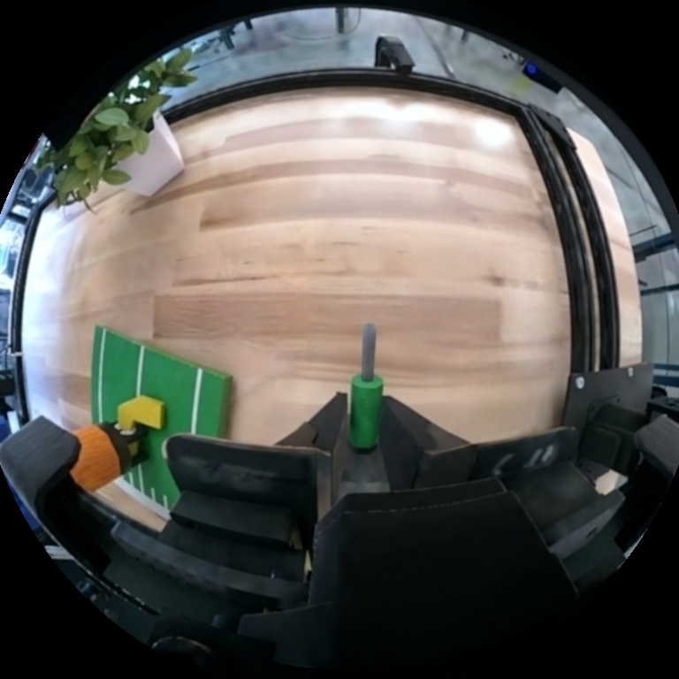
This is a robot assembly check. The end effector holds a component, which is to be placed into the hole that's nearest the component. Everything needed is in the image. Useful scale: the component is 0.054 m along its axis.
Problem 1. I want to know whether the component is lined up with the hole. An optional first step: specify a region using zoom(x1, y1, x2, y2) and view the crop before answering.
zoom(290, 320, 470, 500)
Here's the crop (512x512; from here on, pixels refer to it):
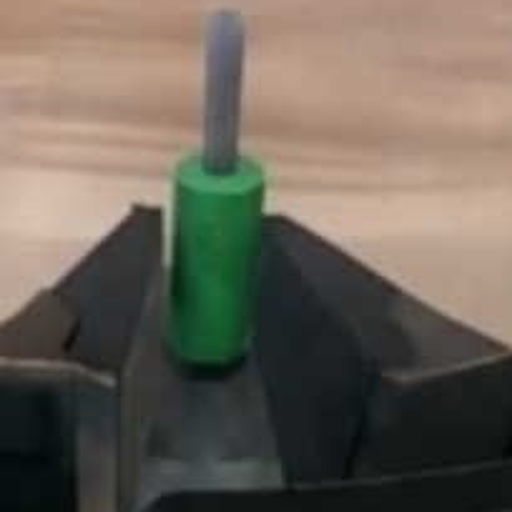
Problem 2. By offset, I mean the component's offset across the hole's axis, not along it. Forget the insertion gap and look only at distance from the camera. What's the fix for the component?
Move it away from the camera.
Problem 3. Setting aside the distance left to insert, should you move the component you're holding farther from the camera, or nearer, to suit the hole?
Farther
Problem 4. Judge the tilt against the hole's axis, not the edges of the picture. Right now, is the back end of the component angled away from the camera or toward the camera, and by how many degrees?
Away from the camera, 7 degrees
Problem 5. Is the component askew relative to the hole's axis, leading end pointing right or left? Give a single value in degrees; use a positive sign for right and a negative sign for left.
-1
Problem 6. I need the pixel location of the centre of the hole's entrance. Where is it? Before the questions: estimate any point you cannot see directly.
[208, 350]
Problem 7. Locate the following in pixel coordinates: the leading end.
[208, 336]
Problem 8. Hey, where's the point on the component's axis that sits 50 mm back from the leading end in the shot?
[226, 37]
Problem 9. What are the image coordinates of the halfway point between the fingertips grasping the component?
[212, 238]
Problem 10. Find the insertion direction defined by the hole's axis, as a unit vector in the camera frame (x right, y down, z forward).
[0.02, 0.91, 0.41]
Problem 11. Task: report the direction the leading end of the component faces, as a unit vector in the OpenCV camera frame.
[-0.01, 0.95, 0.30]
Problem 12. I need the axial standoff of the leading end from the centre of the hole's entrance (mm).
6 mm
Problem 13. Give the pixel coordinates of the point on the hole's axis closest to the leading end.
[209, 324]
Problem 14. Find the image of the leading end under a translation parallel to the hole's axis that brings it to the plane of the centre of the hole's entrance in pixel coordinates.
[207, 362]
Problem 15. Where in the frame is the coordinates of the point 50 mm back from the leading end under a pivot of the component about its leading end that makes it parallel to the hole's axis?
[221, 53]
